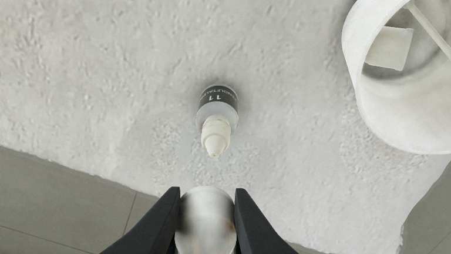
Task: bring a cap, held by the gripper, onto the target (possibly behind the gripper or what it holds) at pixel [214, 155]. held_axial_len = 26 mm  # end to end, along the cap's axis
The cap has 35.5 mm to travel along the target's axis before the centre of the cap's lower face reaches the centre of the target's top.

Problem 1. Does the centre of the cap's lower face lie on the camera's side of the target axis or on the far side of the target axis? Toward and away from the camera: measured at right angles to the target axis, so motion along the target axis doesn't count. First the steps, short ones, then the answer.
Leading end at (205, 209), target at (214, 155)
Gap along the axis ≈ 35.5 mm
Pushed straight on, it lands at (214, 151)
Its miss has a component of 4.6 px towards the camera
Scale that way ≈ 1.93 px/mm
Offset = 4.6 / 1.93 = 2.4 mm
Answer: Camera's side

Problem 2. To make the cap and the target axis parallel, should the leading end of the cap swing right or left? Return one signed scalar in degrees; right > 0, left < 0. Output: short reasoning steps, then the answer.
Leading end at (205, 209)
10 mm back along its center line: (205, 229)
If it were straight, that would be at (202, 231)
The difference has a component of 2.8 px right
At about 3.21 px/mm, that's 2.8 / 3.21 = 0.9 mm
Its back end leans asin(0.9 / 10) = 5° that way, so its leading end points left
Answer: 5

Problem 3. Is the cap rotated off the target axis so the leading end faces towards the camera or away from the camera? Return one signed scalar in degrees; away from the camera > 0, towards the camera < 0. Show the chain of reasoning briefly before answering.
Leading end at (205, 209)
10 mm back along its center line: (205, 229)
If it were straight, that would be at (202, 231)
The difference has a component of 2.6 px towards the camera
At about 2.3 px/mm, that's 2.6 / 2.3 = 1.1 mm
Its back end leans asin(1.1 / 10) = 6° that way, so its leading end points away from the camera
Answer: 6
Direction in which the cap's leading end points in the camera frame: [-0.05, -0.40, 0.91]
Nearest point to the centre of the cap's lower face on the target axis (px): (205, 214)
